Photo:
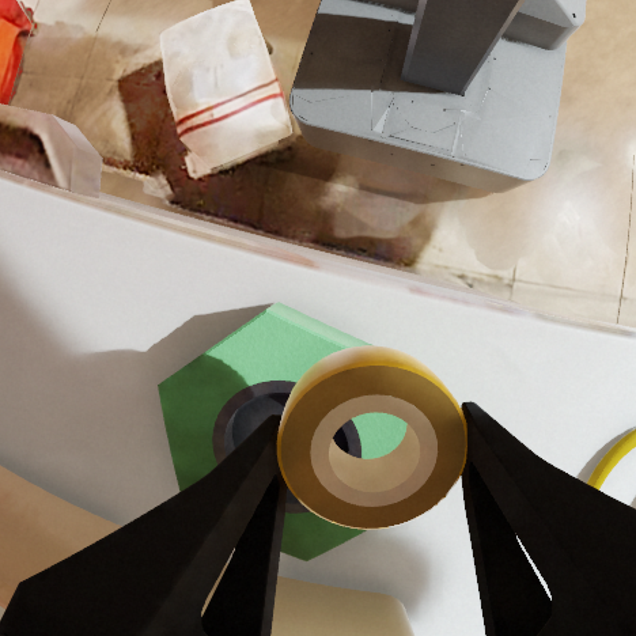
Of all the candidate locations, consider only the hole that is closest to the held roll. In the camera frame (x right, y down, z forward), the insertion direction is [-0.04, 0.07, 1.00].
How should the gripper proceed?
Tilt the held roll's rear end 3° to the left, pivoting on its leading end. Move the held roll 22.5 mm to the left and 31.6 mm away from the viewer. Then guide it straight in.
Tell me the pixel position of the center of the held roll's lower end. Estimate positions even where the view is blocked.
(368, 424)
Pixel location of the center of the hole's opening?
(285, 451)
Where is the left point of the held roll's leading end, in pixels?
(285, 409)
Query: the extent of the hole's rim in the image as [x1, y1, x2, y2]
[224, 392, 349, 503]
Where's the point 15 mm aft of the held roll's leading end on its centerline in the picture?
(373, 447)
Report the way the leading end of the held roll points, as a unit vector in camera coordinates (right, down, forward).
[-0.09, 0.08, 0.99]
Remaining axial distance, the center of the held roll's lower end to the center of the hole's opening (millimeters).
38.6 mm
